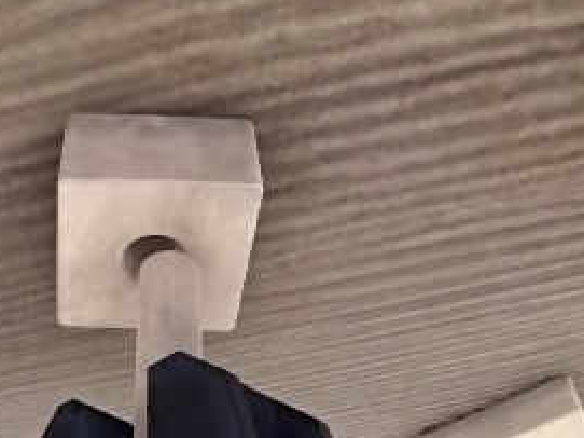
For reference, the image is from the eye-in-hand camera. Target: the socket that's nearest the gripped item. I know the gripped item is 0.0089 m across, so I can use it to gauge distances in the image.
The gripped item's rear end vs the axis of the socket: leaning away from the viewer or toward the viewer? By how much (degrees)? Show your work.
If it were straight, the gripped item would be seen about 44° from end-on
It's seen about 48° from end-on
Its rear end leans 48 - 44 = 4° away from the viewer, so its leading end points toward the viewer
So: 4 degrees away

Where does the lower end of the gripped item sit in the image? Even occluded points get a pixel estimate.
[169, 268]

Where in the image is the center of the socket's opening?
[155, 261]

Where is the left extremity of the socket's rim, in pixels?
[122, 262]

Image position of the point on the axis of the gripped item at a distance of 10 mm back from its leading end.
[169, 321]

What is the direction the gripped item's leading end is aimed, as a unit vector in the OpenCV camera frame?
[0.03, -0.79, 0.61]

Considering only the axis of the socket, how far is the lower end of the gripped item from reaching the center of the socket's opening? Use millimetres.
1.6 mm

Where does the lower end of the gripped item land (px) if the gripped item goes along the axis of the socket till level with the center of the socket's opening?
[169, 261]

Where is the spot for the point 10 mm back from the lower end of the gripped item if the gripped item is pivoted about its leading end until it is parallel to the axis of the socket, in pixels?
[170, 318]
